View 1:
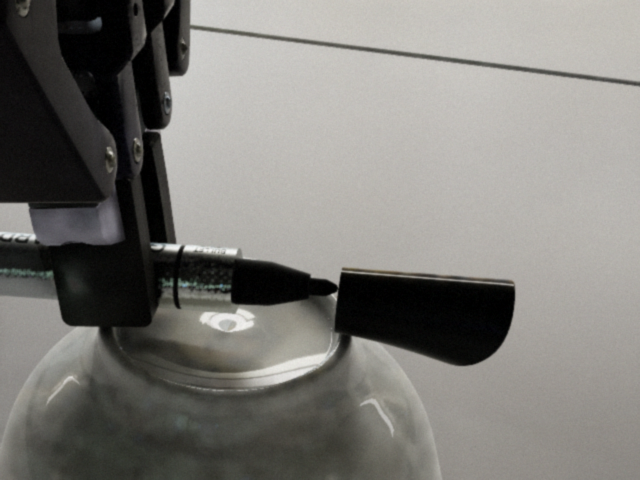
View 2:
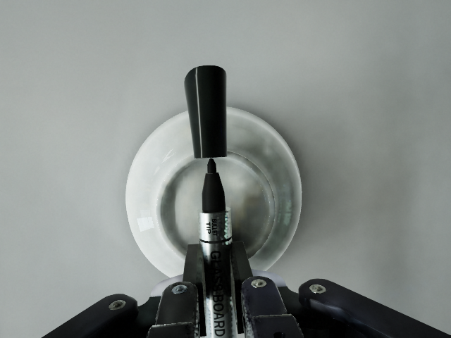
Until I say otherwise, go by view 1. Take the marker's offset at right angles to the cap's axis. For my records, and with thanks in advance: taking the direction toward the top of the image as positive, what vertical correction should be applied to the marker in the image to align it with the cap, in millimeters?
-2.6 mm

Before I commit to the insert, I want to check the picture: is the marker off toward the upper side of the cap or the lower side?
It's off toward the upper side in the picture.

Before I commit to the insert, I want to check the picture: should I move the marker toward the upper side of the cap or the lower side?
Move it toward the lower side in the picture.

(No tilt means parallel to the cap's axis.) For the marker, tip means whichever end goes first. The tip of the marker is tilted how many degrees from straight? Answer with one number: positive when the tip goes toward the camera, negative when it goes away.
+2°

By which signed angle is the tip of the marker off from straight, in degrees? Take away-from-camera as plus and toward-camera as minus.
-2°

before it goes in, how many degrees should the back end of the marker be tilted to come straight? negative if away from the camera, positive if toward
+2°

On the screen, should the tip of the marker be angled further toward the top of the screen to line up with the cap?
No

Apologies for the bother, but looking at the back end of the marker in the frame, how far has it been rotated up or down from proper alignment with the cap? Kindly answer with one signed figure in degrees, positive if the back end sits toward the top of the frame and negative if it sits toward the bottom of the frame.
-2°

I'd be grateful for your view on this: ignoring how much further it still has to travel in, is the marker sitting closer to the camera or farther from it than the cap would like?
closer
